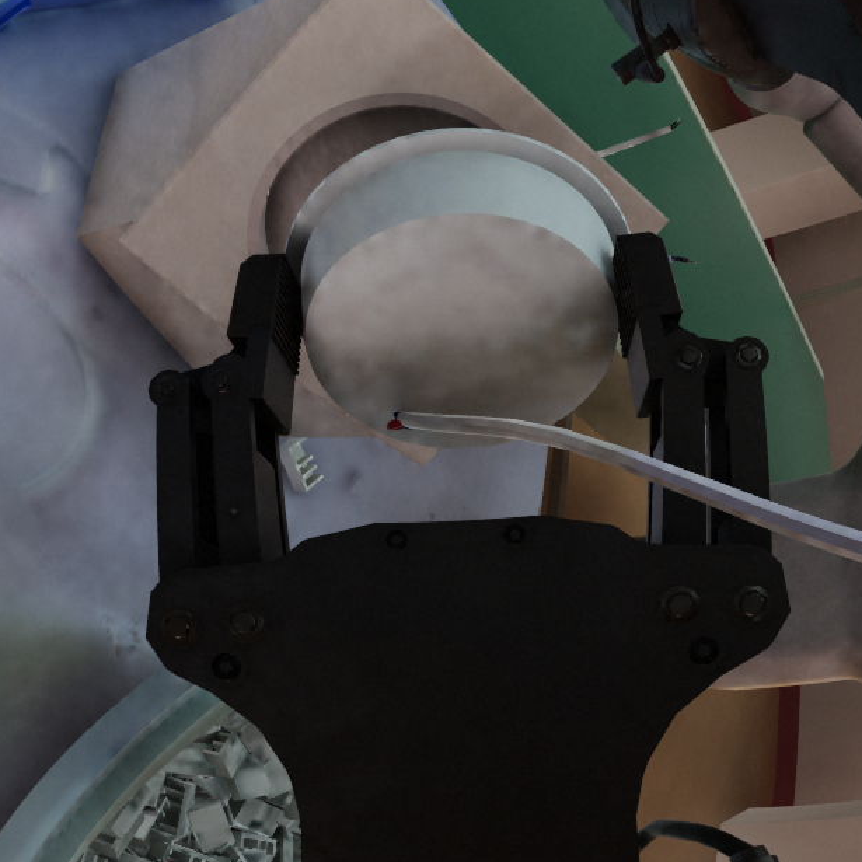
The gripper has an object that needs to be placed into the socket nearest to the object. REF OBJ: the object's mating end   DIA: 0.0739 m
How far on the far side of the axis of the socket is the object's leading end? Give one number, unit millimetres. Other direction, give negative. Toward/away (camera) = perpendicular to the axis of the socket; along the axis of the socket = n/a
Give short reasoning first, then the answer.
Leading end at (459, 285), socket at (401, 244)
Gap along the axis ≈ 45.0 mm
Pushed straight in, it lands at (437, 216)
Its miss has a component of 18.8 px closer to the camera
Scale that way ≈ 3.49 px/mm
Offset = 18.8 / 3.49 = 5.4 mm
Answer: -5.4
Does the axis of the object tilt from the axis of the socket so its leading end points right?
Yes
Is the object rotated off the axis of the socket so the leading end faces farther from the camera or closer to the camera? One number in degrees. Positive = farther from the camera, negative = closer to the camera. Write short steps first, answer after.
If it were straight, the object would be seen about 25° from end-on
It's seen about 36° from end-on
Its back end leans 36 - 25 = 11° farther from the camera, so its leading end points closer to the camera
Answer: -11
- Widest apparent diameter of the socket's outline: 281 px
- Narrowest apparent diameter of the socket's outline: 259 px
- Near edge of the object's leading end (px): (421, 128)
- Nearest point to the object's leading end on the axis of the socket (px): (412, 318)
